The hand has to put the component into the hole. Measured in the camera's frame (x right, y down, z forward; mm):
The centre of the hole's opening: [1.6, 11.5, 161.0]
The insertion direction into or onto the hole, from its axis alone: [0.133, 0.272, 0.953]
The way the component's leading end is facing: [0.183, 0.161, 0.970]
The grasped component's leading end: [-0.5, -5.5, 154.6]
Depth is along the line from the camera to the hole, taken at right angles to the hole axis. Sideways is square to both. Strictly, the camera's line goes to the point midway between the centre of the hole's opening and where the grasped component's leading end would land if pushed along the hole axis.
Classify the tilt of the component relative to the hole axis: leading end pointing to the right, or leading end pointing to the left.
Right
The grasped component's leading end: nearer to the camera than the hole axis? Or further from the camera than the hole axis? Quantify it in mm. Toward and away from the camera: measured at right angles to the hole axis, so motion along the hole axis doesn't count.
13.4 mm further
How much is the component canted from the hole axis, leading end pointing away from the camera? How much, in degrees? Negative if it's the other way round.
4
